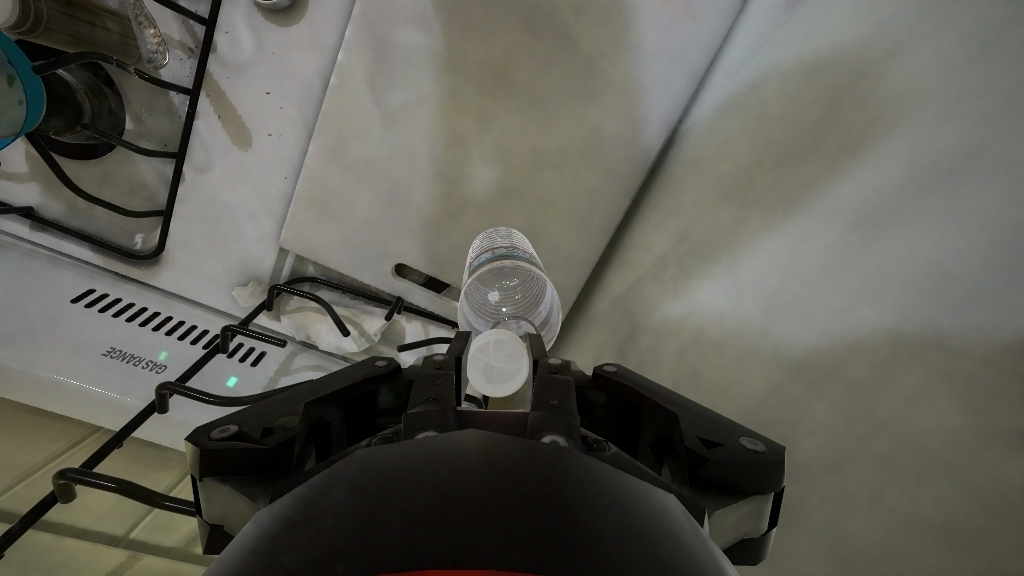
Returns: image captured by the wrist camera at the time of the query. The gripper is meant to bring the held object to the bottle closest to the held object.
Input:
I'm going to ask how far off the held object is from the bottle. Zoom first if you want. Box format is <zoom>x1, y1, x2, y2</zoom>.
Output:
<zoom>410, 230, 590, 410</zoom>
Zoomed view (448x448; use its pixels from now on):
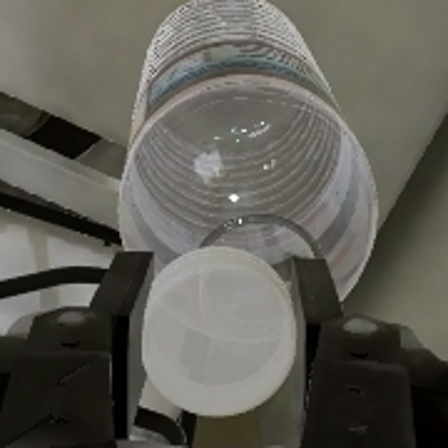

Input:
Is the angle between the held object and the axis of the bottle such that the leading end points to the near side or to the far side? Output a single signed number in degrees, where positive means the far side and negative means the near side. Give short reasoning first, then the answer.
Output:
If it were straight, the held object would be seen about 29° from end-on
It's seen about 17° from end-on
Its rear end leans 29 - 17 = 12° to the near side, so its leading end points to the far side
Answer: 12

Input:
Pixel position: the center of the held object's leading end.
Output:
(217, 321)

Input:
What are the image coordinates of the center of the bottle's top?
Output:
(259, 279)

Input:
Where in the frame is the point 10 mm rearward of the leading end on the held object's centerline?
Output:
(218, 338)

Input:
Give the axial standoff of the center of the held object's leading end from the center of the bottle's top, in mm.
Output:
16.7 mm

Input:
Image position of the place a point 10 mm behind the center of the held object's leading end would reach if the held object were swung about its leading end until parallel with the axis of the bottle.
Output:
(219, 349)

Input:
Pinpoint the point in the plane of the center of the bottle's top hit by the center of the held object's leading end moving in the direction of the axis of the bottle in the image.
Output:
(215, 280)

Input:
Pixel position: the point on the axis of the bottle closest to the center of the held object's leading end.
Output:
(265, 319)
